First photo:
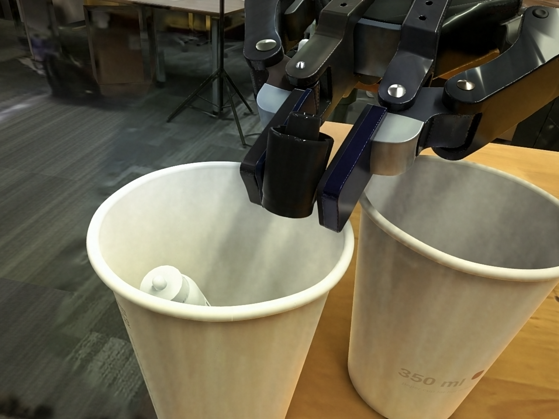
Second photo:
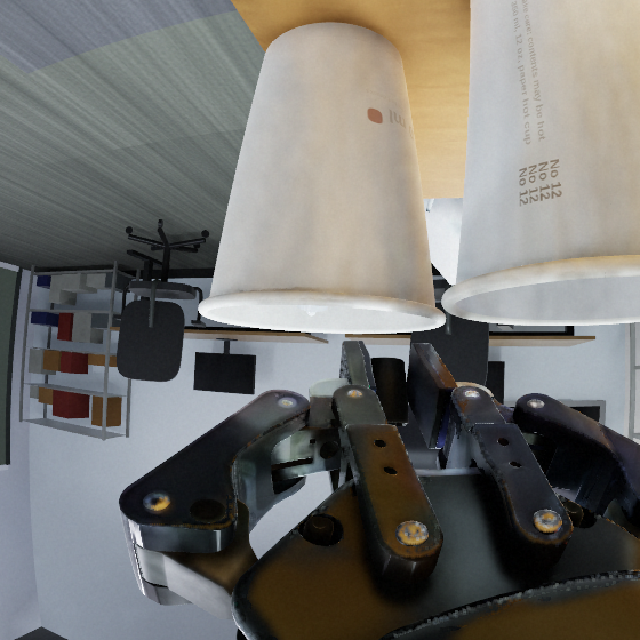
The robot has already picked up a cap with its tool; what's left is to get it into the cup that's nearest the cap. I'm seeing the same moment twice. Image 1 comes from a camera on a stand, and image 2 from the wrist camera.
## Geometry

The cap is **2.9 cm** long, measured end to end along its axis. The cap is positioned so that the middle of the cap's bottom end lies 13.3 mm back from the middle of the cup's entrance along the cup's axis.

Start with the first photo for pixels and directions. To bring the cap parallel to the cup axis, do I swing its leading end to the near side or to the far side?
far side
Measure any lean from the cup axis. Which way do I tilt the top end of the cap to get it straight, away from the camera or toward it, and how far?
Toward the camera, 10 degrees
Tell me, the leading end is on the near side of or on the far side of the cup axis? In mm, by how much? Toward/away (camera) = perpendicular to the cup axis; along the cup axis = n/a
13 mm to the near side
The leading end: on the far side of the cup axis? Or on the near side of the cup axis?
near side
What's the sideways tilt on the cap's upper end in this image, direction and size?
Right, 6°
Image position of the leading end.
(286, 208)
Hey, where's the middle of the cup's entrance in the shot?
(226, 217)
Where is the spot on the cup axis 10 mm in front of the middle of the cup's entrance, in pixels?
(227, 192)
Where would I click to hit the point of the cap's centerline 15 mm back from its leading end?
(296, 161)
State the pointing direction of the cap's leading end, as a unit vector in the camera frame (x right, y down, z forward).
[-0.18, 0.91, 0.36]
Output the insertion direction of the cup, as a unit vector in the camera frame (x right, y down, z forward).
[-0.08, 0.84, 0.53]
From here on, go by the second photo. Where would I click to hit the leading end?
(383, 361)
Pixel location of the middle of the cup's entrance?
(322, 322)
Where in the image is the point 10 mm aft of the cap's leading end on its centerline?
(383, 388)
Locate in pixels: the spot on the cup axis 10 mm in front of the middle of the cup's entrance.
(321, 349)
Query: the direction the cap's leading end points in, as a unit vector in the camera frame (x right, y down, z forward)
[0.03, -0.94, 0.35]
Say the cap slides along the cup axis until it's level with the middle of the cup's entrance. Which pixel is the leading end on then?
(384, 325)
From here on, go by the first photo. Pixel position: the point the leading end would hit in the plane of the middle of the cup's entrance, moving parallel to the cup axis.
(283, 243)
